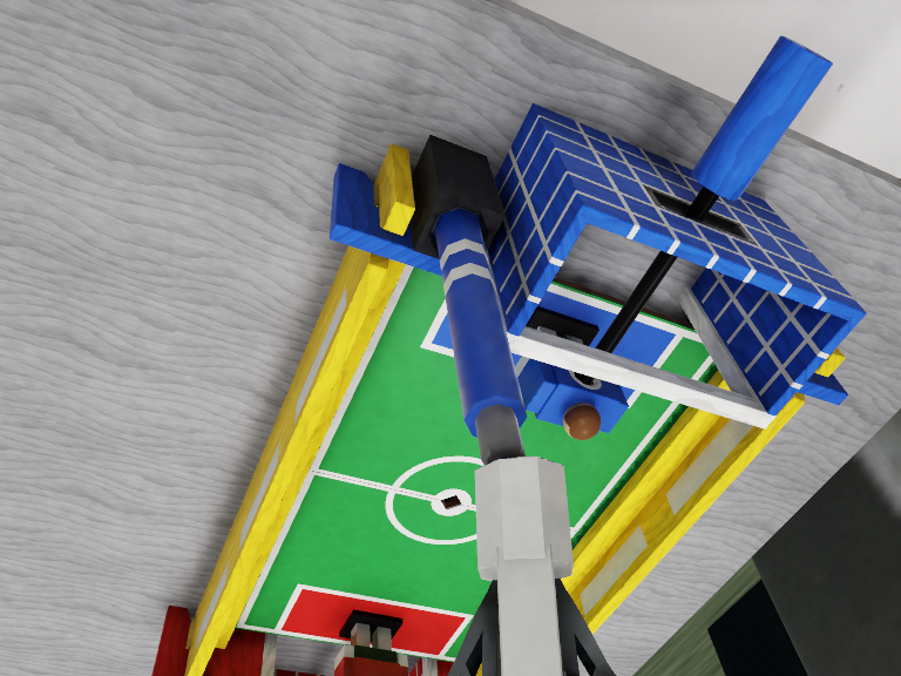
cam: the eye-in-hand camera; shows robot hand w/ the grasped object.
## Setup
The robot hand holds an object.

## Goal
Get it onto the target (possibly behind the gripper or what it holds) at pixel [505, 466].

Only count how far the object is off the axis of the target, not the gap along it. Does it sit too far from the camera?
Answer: No.
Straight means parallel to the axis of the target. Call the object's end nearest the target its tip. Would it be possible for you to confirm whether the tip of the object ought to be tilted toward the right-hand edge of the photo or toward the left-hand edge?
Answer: It ought to be tilted toward the left-hand edge.
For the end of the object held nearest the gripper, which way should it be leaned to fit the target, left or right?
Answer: right
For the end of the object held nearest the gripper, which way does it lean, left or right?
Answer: left
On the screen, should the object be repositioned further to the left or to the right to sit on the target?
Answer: It should be repositioned further to the left.
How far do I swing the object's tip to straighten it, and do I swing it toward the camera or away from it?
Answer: 20°, away from the camera
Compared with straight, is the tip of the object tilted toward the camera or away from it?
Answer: The tip is tilted 20° toward the camera.
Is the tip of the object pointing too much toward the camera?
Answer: Yes
